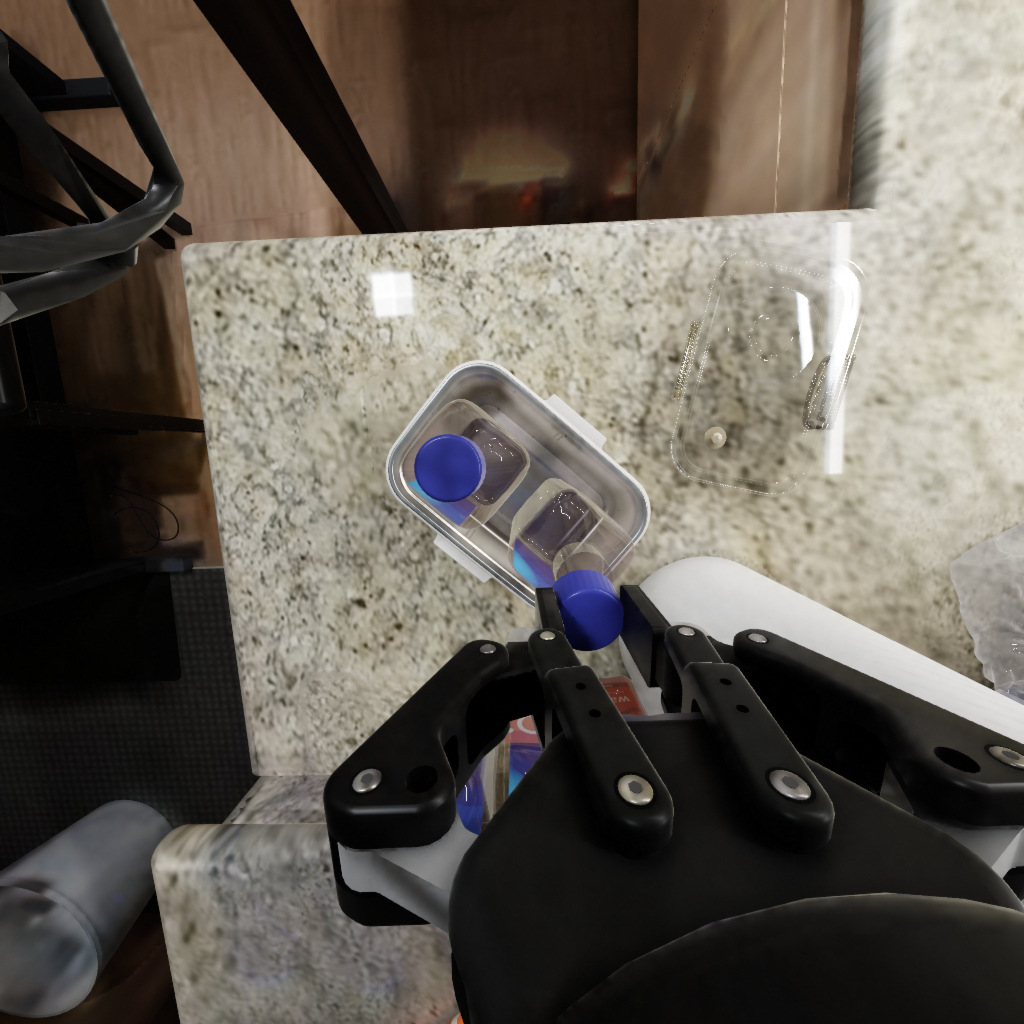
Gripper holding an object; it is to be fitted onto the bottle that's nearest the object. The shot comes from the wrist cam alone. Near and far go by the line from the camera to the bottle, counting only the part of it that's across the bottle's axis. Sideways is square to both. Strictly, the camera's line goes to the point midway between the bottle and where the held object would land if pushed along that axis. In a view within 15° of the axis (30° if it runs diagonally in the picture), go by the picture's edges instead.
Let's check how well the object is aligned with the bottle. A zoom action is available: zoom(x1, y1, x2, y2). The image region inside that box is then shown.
zoom(520, 520, 670, 670)
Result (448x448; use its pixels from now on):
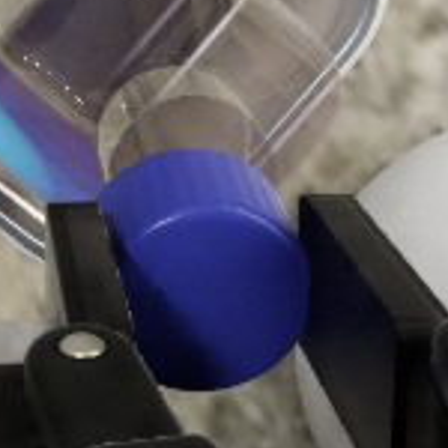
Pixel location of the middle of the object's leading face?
(185, 241)
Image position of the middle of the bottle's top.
(192, 177)
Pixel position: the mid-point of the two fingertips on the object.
(198, 264)
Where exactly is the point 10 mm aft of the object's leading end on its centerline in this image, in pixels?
(197, 277)
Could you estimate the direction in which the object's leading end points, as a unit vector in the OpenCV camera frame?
[-0.02, -0.31, 0.95]
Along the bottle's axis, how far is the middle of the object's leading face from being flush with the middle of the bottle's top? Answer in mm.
4.6 mm
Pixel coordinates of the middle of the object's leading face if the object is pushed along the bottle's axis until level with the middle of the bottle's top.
(180, 230)
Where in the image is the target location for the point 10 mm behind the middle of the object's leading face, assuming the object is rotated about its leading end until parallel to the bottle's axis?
(195, 266)
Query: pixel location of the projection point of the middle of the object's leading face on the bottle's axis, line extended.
(196, 187)
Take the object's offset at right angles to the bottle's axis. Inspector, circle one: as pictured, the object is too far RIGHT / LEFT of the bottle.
Left
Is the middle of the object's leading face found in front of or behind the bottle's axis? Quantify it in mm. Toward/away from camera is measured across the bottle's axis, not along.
7.0 mm behind
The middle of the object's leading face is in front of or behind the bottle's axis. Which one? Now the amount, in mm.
7.0 mm behind
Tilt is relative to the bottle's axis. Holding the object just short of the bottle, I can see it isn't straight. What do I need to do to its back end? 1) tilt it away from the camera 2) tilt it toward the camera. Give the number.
2
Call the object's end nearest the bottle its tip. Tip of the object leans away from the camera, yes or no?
No
